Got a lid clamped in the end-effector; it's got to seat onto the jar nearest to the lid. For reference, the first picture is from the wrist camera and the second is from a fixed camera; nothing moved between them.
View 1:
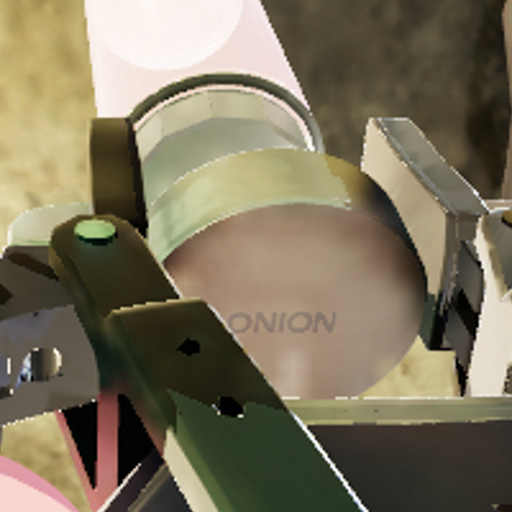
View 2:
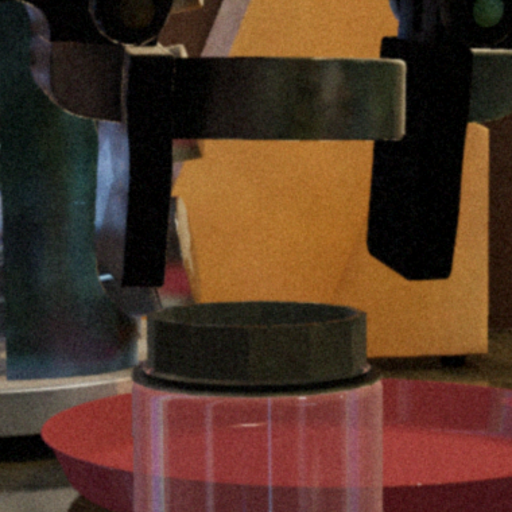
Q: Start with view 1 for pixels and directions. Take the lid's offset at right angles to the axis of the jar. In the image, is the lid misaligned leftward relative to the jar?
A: No
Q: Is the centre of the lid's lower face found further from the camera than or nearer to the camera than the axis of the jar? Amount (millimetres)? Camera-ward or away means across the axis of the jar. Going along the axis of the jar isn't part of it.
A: nearer, 9.8 mm
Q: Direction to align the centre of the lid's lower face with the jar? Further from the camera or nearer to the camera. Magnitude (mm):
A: further, 9.8 mm
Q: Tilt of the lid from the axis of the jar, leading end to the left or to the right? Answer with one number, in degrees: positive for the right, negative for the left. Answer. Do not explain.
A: 1.0
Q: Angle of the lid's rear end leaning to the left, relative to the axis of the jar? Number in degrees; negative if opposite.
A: 1.0
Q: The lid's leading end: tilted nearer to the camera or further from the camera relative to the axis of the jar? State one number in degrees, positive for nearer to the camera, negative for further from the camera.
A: -0.8
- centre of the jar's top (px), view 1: (223, 200)
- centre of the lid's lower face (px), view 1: (264, 263)
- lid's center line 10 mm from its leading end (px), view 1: (276, 307)
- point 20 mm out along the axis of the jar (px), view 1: (243, 271)
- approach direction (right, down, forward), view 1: [-0.07, -0.52, 0.85]
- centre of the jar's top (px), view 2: (255, 312)
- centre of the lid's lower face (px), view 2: (270, 138)
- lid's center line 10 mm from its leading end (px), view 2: (271, 76)
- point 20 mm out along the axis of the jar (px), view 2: (254, 196)
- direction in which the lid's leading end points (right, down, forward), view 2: [0.00, 0.99, 0.10]
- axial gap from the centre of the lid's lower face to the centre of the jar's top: 30.0 mm
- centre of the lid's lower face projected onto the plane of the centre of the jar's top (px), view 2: (272, 320)
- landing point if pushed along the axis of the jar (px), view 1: (230, 154)
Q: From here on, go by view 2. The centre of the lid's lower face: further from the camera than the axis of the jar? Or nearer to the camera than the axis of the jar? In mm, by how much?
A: nearer, 10.0 mm
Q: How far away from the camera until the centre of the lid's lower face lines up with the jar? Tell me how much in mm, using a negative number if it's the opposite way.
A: 10.0
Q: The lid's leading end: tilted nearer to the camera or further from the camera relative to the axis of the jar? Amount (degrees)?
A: further, 0.1°
